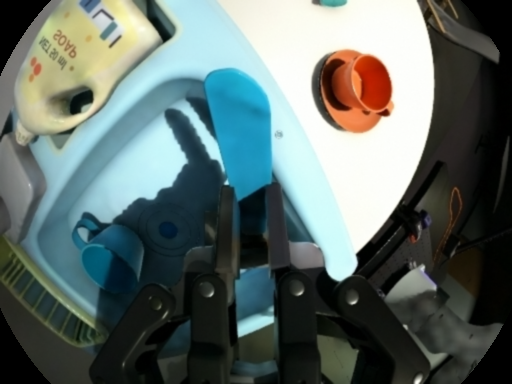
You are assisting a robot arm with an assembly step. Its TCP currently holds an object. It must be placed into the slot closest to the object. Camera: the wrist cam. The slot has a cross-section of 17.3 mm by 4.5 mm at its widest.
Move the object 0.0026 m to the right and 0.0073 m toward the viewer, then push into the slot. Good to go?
No. Swing the object's rear end 9 degrees to the right and 9 degrees away from the viewer, pivoting on its leading end. Turn it 5 degrees anticlockwise, as seen from its rear end. Then make that move, and guide it straight in.
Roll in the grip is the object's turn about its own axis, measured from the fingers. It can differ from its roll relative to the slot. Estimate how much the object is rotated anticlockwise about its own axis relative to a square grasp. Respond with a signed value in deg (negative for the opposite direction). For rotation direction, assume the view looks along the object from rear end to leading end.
1
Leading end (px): (254, 233)
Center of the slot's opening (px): (254, 245)
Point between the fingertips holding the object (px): (251, 195)
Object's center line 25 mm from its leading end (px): (251, 216)
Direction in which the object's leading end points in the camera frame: [0.05, 0.56, 0.83]
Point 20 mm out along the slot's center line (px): (259, 231)
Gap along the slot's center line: 0.0024 m
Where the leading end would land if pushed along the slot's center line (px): (254, 234)
